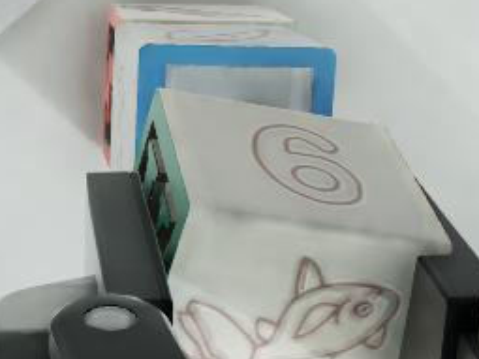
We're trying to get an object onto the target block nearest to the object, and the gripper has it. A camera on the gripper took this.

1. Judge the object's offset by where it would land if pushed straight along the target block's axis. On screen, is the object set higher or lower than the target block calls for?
lower
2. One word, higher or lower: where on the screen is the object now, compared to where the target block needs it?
lower
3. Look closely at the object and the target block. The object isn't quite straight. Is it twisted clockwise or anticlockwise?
clockwise
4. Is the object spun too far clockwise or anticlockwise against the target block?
clockwise
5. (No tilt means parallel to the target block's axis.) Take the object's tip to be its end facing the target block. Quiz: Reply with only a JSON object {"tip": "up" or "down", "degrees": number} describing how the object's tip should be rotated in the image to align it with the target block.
{"tip": "down", "degrees": 17}
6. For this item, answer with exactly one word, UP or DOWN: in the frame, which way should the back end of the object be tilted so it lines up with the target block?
UP
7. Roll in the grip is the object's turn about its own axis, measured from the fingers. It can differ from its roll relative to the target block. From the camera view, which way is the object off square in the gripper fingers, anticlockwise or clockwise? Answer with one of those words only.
clockwise
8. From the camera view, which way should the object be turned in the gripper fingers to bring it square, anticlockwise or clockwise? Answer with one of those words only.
anticlockwise
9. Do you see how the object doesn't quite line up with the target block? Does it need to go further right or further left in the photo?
It needs to go further right.
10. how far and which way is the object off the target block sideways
4 mm left
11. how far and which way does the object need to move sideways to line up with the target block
4 mm right
